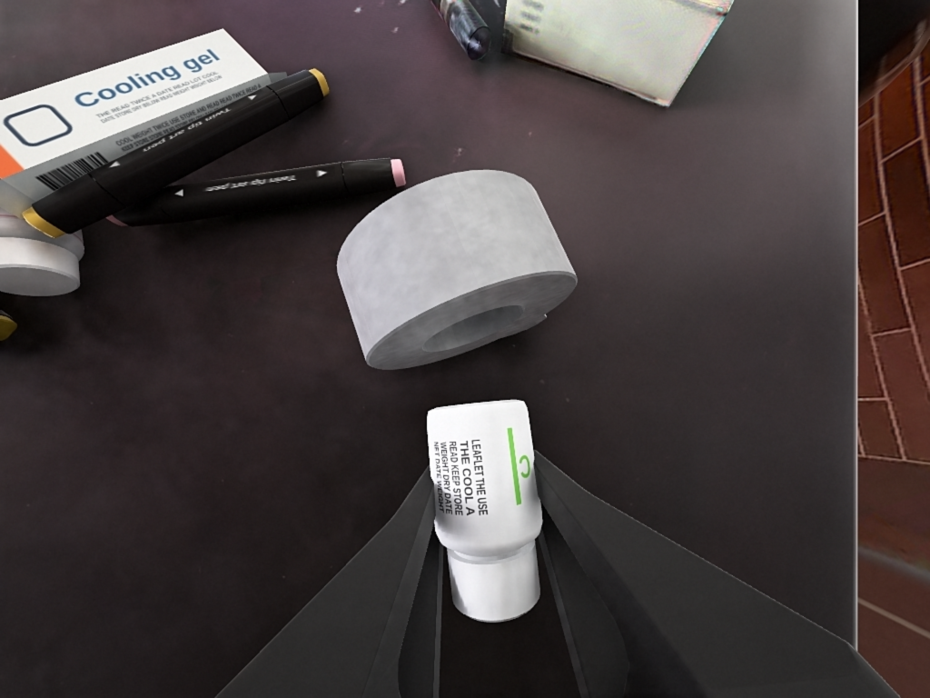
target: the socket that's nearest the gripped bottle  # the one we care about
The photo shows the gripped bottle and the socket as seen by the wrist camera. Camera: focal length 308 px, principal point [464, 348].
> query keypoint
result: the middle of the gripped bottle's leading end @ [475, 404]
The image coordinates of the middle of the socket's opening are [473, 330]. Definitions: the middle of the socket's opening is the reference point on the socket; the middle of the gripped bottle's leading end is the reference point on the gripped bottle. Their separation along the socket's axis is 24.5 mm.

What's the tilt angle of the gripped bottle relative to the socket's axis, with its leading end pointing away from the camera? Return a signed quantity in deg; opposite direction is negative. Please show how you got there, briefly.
If it were straight, the gripped bottle would be seen about 90° from end-on
It's seen about 89° from end-on
Its back end leans 90 - 89 = 1° towards the camera, so its leading end points away from the camera
Final answer: +1
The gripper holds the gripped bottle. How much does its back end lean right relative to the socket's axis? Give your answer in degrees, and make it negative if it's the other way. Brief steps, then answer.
Leading end at [475, 404]
50 mm back along its center line: [493, 572]
If it were straight, that would be at [535, 559]
The difference has a component of 42.4 px left
At about 3.3 px/mm, that's 42.4 / 3.3 = 12.8 mm
Its back end leans asin(12.8 / 50) = 15° that way, so its leading end points right
Final answer: -15
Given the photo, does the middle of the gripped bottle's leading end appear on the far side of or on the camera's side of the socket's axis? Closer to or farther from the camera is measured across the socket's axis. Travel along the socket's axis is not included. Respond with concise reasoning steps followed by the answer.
Leading end at [475, 404], socket at [473, 330]
Gap along the axis ≈ 24.5 mm
Pushed straight in, it lands at [450, 336]
Its miss has a component of 2.9 px towards the camera
Scale that way ≈ 0.63 px/mm
Offset = 2.9 / 0.63 = 4.6 mm
Final answer: Camera's side
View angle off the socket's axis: 77°
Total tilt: 15°
